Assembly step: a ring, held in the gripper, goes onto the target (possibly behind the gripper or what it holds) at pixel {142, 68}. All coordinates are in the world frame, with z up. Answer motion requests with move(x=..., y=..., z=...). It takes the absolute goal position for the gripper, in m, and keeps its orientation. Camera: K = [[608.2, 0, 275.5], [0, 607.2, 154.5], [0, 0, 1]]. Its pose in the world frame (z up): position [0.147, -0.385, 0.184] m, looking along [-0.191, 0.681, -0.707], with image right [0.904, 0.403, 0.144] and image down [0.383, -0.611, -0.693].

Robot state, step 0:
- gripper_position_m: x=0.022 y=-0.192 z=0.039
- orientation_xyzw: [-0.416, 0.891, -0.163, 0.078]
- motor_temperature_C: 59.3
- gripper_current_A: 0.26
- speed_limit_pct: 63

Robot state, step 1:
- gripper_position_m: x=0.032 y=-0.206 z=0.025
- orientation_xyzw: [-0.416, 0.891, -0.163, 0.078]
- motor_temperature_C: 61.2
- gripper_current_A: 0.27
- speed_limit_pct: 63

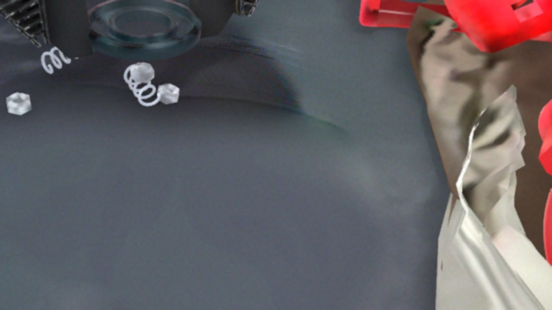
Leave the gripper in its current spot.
move(x=0.032, y=-0.206, z=0.025)
